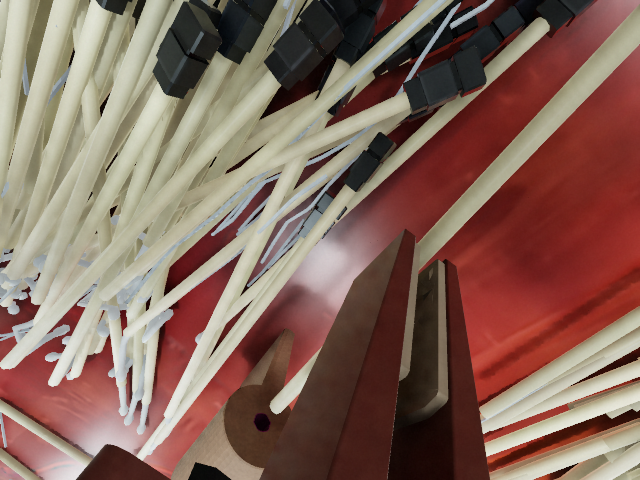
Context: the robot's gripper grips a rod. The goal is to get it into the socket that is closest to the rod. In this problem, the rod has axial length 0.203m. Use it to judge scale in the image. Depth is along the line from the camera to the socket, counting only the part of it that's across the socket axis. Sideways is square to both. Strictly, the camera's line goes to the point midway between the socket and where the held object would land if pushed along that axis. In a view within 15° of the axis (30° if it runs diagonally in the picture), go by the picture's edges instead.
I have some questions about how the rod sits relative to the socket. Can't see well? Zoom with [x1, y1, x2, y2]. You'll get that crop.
[230, 350, 330, 450]
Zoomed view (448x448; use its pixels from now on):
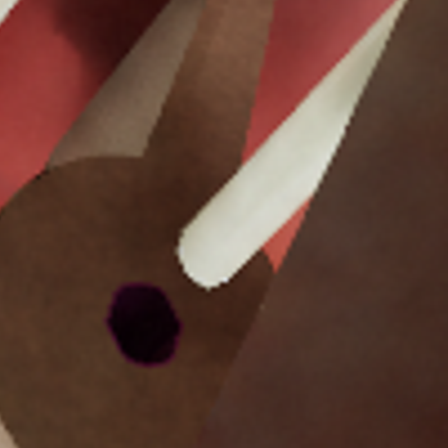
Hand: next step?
Shift the rod 2.8 mm nearer to the camera. Then guide it straight in.
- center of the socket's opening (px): (144, 323)
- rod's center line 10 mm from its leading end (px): (270, 186)
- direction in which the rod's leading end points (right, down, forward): [-0.56, 0.74, 0.38]
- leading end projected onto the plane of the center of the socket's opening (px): (164, 300)
